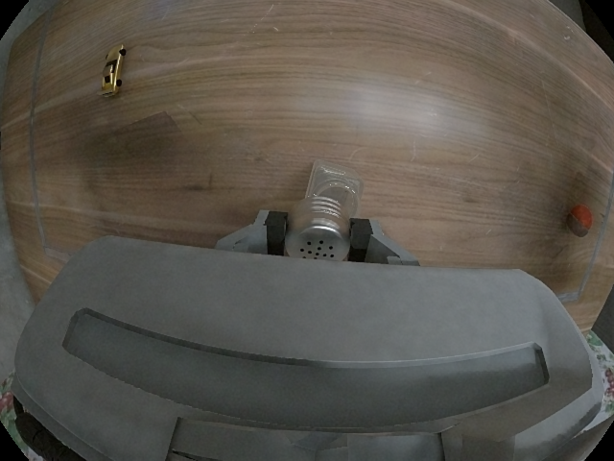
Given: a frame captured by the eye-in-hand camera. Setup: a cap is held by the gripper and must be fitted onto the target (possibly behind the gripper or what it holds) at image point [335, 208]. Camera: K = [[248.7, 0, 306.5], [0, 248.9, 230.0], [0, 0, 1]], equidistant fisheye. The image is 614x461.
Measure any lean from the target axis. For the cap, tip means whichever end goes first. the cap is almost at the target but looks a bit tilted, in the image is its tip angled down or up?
its tip is angled up.
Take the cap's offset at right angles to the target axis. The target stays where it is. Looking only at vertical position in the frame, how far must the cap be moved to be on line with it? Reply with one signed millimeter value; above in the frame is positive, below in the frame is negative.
+3.7 mm
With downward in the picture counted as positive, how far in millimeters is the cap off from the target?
+3.7 mm
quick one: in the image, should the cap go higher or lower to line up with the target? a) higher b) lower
a
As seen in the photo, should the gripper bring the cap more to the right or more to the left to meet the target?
It should bring it more to the right.
